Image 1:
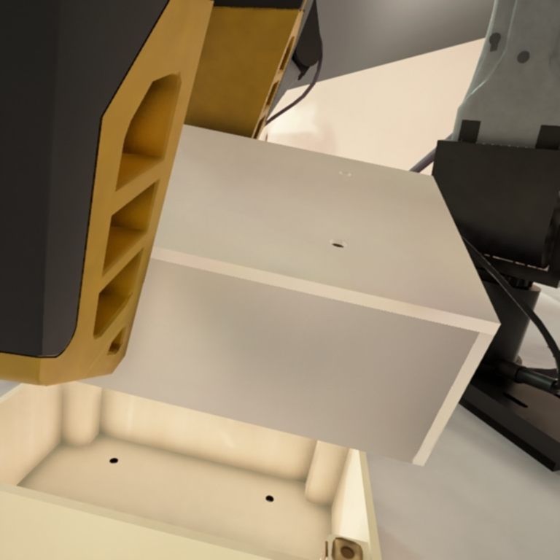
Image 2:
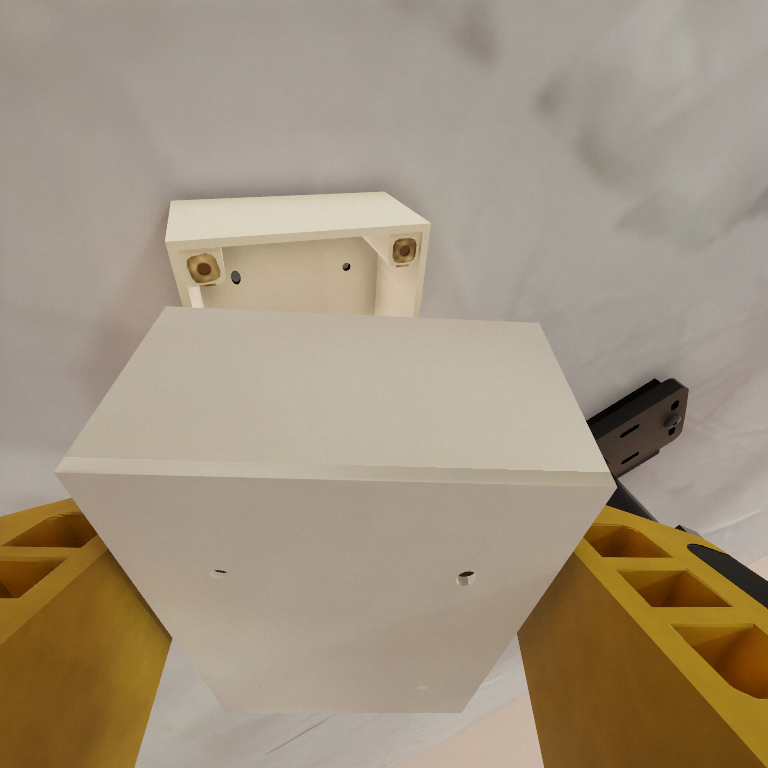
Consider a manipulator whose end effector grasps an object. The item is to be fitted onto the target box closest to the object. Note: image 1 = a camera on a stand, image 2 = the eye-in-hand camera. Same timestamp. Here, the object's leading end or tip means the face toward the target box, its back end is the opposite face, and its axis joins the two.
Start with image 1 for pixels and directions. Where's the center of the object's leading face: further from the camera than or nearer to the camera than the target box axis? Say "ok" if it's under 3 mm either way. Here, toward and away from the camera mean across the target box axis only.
ok
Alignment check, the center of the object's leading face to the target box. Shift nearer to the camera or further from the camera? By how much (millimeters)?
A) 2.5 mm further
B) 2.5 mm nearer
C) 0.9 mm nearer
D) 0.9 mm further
D
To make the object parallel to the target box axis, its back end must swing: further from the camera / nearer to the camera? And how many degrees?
further, 19 degrees
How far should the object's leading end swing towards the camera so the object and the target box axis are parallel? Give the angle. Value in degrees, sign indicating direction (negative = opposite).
19
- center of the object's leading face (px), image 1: (203, 301)
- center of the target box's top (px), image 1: (184, 431)
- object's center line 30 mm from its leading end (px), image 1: (210, 197)
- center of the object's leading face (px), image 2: (353, 494)
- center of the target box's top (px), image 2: (319, 395)
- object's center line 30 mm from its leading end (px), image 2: (346, 614)
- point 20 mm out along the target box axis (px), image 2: (335, 437)
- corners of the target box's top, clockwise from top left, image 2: (163, 241), (431, 222), (399, 475), (240, 517)
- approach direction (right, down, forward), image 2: [-0.35, -0.61, 0.71]
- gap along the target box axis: 41.4 mm
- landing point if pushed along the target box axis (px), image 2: (316, 396)
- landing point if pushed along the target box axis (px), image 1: (184, 433)
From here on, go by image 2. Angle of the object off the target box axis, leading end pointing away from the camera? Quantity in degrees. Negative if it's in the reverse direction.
4
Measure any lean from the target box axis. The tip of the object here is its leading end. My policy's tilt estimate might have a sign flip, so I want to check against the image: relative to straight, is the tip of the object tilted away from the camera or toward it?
The tip is tilted away from the camera.
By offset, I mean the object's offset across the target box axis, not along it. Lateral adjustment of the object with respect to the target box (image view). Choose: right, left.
Right
